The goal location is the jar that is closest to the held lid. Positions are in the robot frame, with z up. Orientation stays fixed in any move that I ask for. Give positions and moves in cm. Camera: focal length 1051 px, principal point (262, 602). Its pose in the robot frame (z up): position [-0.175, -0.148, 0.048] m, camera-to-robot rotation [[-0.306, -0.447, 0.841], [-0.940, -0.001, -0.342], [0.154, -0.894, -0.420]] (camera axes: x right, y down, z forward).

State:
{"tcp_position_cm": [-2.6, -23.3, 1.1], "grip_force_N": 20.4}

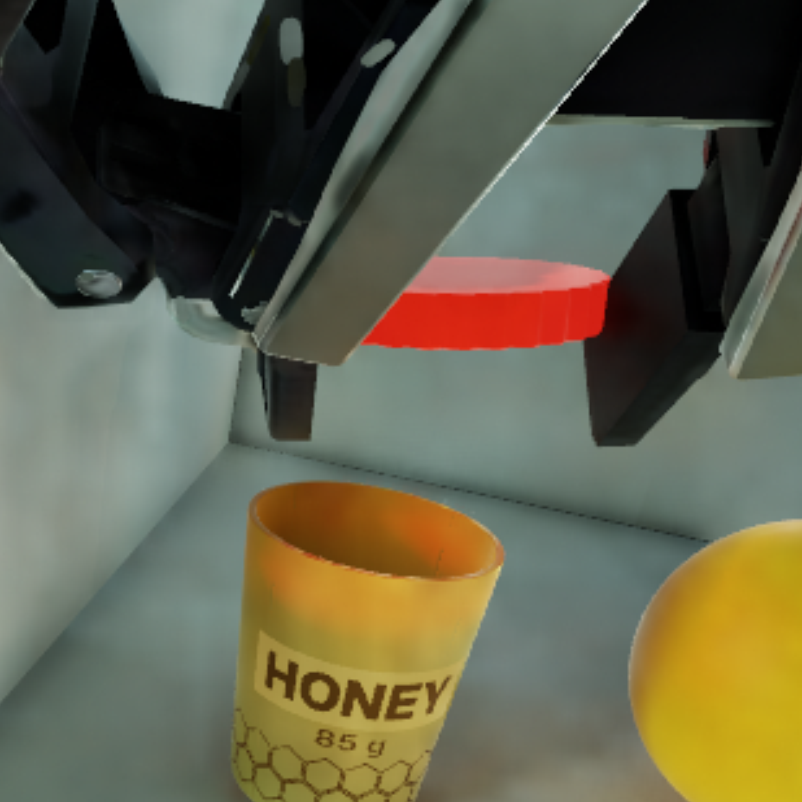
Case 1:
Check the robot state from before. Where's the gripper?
[-2.6, -23.3, 1.1]
